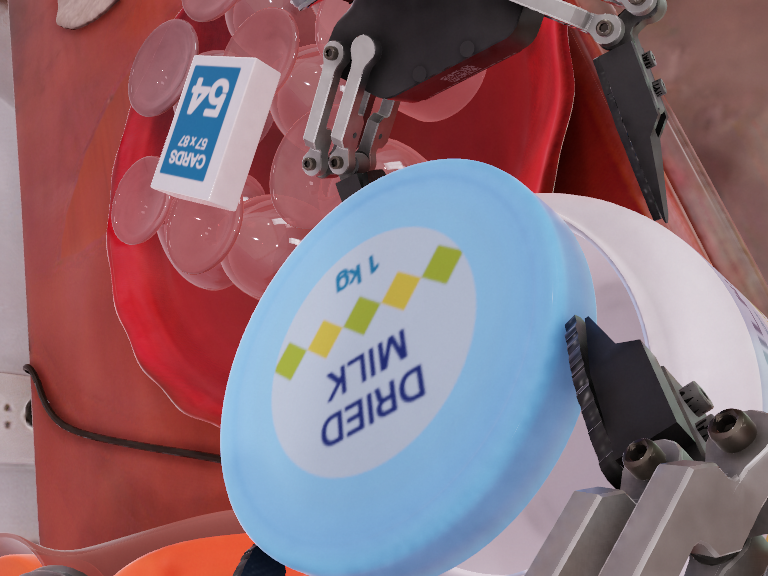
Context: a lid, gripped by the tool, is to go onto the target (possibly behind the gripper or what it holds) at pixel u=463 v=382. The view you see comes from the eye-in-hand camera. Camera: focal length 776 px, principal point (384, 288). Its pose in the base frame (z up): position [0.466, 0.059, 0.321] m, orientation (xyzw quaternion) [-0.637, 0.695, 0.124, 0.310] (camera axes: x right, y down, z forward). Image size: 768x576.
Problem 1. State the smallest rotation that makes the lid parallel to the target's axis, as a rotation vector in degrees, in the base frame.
[6, -15, 0]
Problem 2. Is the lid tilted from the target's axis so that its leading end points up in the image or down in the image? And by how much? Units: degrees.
down, 13°
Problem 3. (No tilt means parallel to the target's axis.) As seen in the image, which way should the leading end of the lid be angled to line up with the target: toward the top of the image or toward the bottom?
top
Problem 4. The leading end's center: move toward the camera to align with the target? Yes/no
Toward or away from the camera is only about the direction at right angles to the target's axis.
yes
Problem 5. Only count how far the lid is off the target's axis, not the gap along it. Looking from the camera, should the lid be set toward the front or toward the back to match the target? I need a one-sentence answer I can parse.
It should be set toward the front.
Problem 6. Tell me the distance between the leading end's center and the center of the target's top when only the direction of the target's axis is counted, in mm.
18.2 mm
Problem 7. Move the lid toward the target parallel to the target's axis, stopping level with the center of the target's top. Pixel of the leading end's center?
(437, 376)
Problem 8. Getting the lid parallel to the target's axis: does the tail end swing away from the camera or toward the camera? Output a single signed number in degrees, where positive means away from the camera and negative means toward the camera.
-11
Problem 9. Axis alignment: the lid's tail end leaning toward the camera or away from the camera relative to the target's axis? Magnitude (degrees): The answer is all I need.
away, 11°
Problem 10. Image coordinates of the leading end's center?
(402, 367)
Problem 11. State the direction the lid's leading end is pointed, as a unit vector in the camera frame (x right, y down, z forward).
[0.65, 0.45, 0.61]
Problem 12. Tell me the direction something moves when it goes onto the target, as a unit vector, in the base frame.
[0.00, 0.00, -1.00]
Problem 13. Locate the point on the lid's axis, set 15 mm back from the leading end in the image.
(366, 345)
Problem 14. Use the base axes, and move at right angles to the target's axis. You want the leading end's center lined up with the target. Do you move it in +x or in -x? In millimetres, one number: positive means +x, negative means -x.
-2.5
